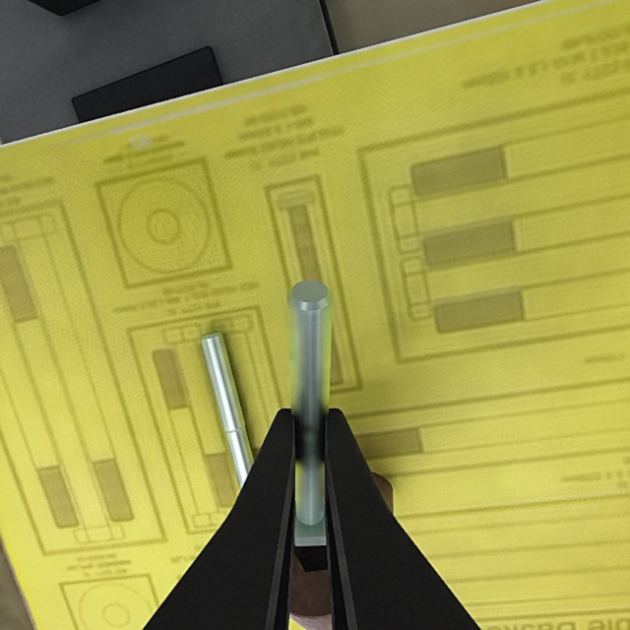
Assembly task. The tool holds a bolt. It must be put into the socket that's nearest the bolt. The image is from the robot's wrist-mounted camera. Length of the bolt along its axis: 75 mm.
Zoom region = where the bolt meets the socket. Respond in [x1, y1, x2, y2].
[160, 340, 420, 600]
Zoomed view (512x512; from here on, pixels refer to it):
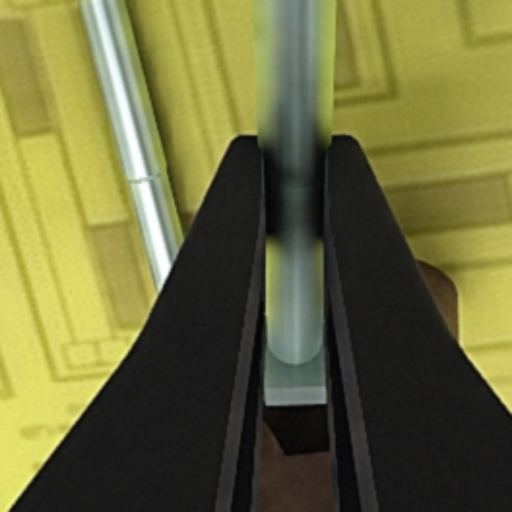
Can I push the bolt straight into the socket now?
No. Tilt the bolt's back end 14° left and 8° toward the bottom of the picture, pivoting on its leading end. Shift the bolt 2.9 mm toward the bottom of the picture. Then guide it straight in.
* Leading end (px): [295, 358]
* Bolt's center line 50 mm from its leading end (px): [294, 105]
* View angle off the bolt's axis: 28°
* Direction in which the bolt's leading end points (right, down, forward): [0.00, 0.76, 0.65]
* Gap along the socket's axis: 5.8 mm
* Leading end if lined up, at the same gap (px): [296, 381]
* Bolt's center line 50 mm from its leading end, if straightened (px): [166, 170]
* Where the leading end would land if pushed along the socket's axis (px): [305, 374]
